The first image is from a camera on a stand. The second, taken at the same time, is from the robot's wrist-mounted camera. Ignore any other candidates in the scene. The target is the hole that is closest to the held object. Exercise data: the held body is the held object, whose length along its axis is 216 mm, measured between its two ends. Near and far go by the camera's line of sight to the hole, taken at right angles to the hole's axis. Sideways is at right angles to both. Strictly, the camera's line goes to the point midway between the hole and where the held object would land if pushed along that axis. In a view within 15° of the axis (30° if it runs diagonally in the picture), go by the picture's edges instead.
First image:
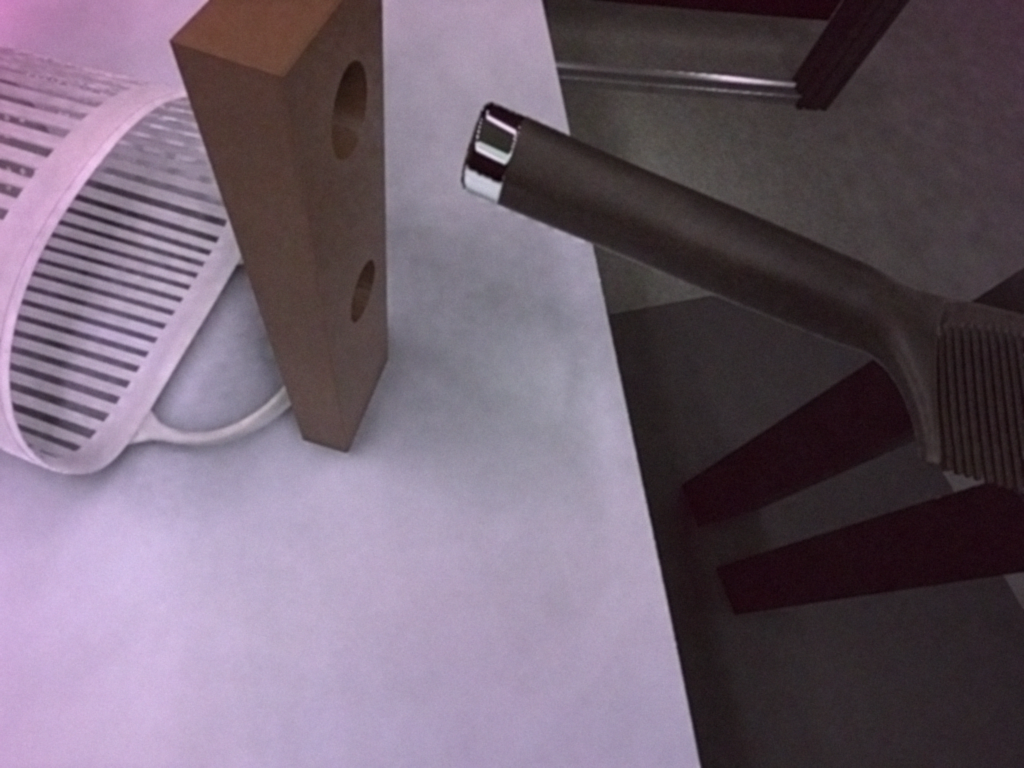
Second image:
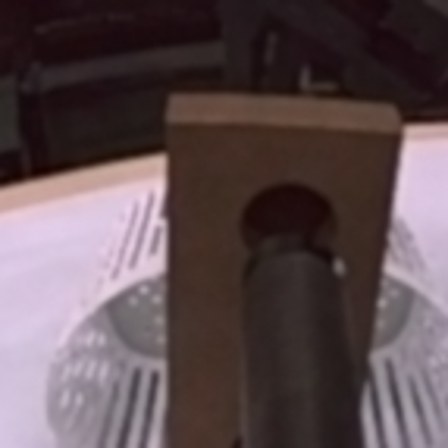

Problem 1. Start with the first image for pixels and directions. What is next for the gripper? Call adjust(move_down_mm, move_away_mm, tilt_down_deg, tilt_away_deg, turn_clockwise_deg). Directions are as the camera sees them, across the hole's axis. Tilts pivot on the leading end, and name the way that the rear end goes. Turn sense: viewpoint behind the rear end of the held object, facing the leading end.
adjust(1.1, 2.0, -3, -3, 0)
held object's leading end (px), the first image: (471, 144)
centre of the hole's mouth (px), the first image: (350, 111)
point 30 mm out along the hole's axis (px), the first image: (483, 154)
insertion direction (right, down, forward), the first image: [-0.96, -0.29, -0.03]
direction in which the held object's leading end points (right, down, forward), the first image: [-0.94, -0.33, -0.10]
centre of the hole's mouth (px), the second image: (288, 226)
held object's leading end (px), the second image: (291, 272)
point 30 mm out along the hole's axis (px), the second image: (296, 289)
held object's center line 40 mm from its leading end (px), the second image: (302, 401)
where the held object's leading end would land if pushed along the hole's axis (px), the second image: (285, 216)
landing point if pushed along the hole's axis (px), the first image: (348, 105)

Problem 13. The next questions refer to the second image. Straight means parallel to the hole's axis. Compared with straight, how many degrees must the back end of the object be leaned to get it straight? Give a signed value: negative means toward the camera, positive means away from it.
-4°

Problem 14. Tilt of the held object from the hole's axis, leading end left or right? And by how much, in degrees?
right, 1°
